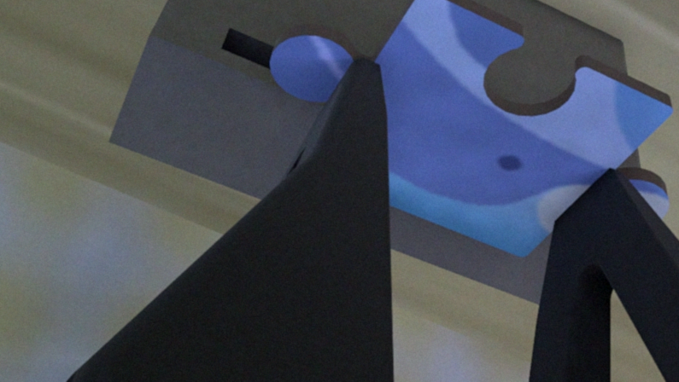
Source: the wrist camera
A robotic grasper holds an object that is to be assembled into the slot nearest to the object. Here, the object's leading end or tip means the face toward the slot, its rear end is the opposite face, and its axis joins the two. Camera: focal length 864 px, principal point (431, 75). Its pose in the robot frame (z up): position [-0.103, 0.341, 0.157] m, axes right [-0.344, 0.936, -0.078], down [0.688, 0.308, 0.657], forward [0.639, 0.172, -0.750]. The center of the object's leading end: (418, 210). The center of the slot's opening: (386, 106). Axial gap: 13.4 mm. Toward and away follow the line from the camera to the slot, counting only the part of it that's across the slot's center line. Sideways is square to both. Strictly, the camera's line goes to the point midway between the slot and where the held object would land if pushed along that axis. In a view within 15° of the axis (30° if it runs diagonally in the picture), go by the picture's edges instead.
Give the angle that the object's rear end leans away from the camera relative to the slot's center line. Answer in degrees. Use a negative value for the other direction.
1
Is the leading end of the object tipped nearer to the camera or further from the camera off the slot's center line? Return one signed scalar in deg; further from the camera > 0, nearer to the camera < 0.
-1
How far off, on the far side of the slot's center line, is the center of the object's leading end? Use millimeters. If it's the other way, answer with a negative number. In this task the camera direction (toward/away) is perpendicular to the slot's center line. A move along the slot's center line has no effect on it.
-31.0
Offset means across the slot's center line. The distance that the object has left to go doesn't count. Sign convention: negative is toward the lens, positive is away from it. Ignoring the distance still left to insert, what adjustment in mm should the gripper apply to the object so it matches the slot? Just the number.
31.0
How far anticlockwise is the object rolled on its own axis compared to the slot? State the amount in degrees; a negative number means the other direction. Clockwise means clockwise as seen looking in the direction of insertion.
0
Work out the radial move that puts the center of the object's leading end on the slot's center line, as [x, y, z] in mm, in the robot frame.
[-0.5, -3.9, -34.5]
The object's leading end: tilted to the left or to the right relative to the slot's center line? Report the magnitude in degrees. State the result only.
0°
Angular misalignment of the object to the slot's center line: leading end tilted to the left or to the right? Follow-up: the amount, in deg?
0°
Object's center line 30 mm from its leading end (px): (517, 91)
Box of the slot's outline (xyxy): [220, 27, 531, 179]
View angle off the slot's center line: 49°
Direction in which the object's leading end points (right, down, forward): [-0.47, 0.65, 0.60]
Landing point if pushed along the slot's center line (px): (383, 253)
